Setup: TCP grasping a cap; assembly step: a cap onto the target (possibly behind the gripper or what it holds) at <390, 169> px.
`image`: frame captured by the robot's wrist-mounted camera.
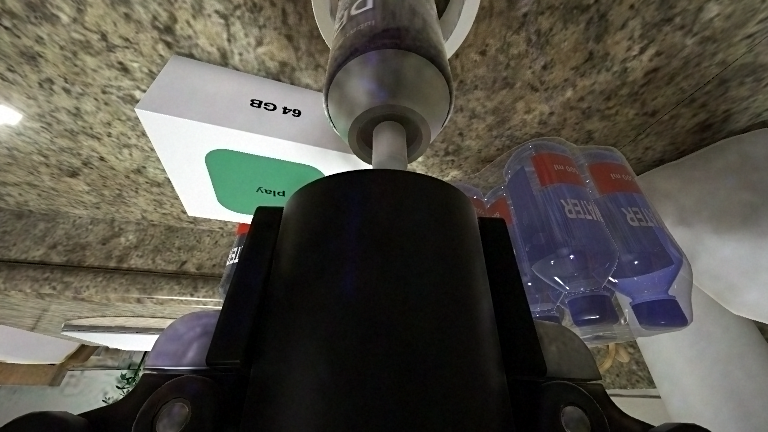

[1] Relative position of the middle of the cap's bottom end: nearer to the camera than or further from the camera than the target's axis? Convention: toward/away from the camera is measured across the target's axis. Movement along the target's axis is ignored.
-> nearer

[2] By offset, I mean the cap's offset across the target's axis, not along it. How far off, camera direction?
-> 4 mm too close to the camera.

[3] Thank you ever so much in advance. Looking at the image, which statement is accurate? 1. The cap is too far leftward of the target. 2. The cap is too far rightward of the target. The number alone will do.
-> 1

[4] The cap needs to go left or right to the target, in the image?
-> Right

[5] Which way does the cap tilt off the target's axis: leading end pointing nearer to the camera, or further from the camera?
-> nearer

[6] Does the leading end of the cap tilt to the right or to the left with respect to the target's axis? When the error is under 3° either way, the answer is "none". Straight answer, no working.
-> none

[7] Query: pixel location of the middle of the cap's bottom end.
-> (379, 226)

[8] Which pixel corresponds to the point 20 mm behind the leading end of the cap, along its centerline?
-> (379, 299)

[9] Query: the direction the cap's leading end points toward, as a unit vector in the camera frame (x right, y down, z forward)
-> [0.00, -0.87, 0.49]

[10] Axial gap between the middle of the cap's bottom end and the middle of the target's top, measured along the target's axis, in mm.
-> 24 mm

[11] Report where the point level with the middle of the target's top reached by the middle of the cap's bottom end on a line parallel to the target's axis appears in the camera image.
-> (380, 161)

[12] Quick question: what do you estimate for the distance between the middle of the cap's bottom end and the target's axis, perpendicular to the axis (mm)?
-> 5 mm
